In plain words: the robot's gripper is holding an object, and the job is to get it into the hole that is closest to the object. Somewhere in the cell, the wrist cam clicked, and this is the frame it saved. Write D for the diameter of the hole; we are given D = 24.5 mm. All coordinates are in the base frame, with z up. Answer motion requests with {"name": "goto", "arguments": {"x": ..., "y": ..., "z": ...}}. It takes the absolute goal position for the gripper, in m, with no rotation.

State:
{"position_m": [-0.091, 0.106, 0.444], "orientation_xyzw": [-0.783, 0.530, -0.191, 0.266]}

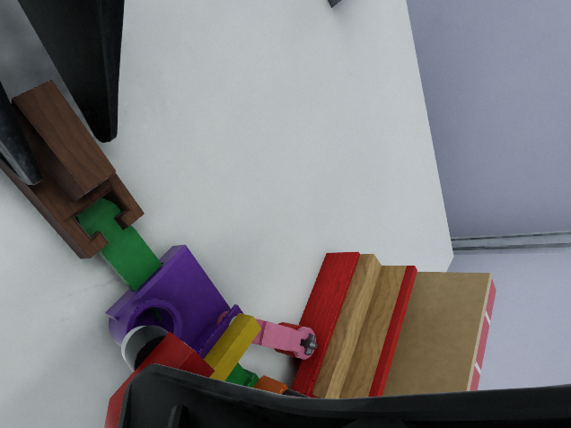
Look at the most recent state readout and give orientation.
[-0.783, 0.530, -0.191, 0.266]
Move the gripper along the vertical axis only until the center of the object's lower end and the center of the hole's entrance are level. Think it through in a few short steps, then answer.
Now at [-0.091, 0.106, 0.444]
Move by [0.000, 0.000, -0.004]
x: -0.091 + 0.000 = -0.091
y: 0.106 + 0.000 = 0.106
z: 0.444 - 0.004 = 0.440
=> {"name": "goto", "arguments": {"x": -0.091, "y": 0.106, "z": 0.440}}
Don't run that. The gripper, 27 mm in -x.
{"name": "goto", "arguments": {"x": -0.118, "y": 0.106, "z": 0.444}}
